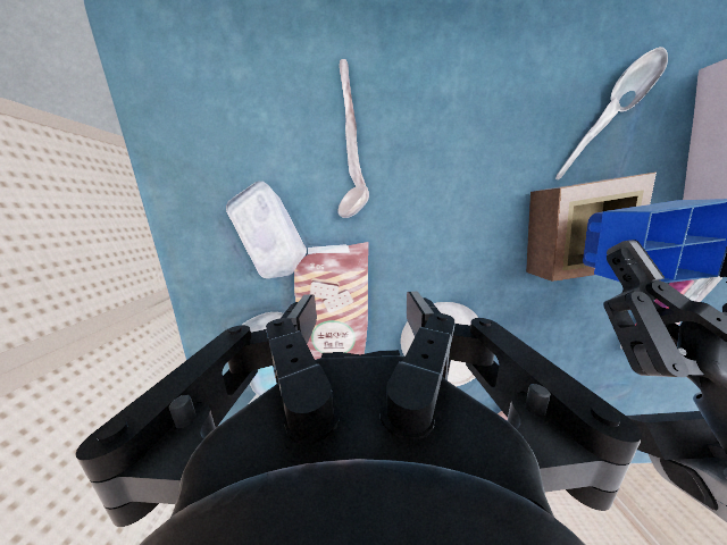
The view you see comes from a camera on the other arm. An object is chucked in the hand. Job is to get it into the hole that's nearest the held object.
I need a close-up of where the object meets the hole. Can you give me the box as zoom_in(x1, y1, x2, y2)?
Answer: zoom_in(510, 120, 710, 320)
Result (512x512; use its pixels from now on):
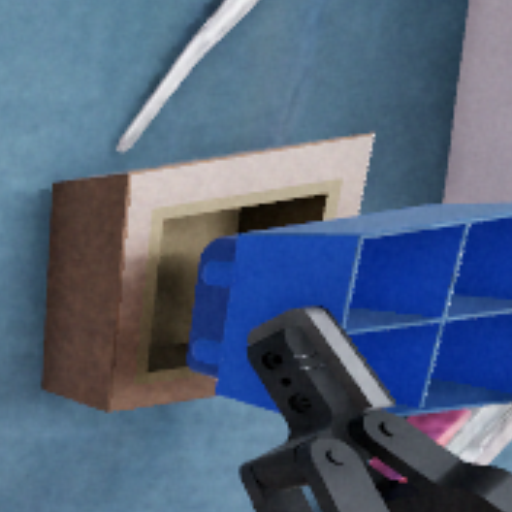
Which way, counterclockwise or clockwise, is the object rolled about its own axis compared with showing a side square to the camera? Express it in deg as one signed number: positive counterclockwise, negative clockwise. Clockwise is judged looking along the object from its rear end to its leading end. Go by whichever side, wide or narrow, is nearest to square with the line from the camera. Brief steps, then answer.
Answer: Across its leading end, its midline runs from [257, 366] to [279, 227]
Square to the camera, that would run from [237, 366] to [301, 227]
So it's rolled about 16° counterclockwise
So: +16
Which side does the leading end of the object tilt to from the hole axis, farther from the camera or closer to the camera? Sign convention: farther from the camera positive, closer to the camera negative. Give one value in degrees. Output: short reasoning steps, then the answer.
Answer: If it were straight, the object would be seen about 51° from end-on
It's seen about 47° from end-on
Its rear end leans 51 - 47 = 4° closer to the camera, so its leading end points farther from the camera
So: +4
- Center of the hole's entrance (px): [233, 286]
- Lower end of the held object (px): [268, 299]
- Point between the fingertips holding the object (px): [395, 307]
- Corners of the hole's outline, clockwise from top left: [163, 219], [328, 192], [299, 349], [146, 373]
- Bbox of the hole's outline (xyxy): [146, 192, 328, 373]
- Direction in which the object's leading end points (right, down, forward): [0.06, -0.29, 0.96]
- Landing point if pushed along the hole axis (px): [234, 296]
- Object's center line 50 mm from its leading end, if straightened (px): [445, 316]
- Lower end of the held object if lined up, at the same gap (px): [267, 289]
